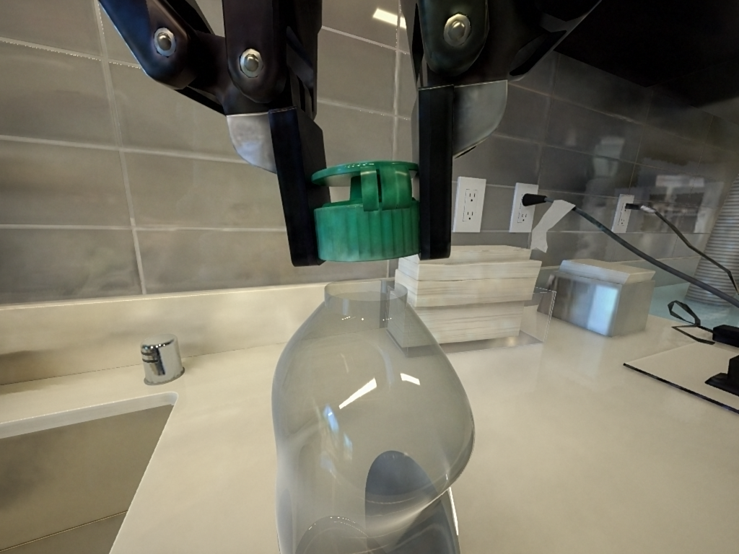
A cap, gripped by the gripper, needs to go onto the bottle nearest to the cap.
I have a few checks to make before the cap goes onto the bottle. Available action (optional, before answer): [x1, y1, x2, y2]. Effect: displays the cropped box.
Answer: [240, 140, 500, 400]
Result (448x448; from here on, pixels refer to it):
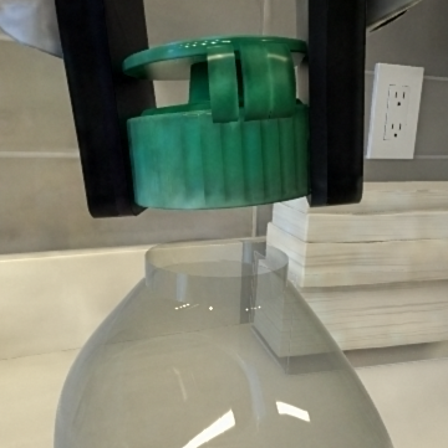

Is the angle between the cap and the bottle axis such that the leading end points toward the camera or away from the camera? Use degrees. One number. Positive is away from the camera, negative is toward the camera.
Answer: +1

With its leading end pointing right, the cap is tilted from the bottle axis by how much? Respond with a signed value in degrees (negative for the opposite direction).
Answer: +6

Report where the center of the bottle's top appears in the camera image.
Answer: x=216, y=279

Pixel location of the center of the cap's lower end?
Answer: x=227, y=192

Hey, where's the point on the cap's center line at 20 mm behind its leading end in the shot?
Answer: x=217, y=61

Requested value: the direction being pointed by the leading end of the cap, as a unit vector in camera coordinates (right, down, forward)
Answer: [0.08, 0.97, 0.24]

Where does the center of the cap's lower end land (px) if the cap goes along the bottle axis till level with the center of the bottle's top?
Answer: x=225, y=276

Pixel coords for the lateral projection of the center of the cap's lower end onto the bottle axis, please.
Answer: x=218, y=193

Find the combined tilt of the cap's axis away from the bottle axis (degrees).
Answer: 6°
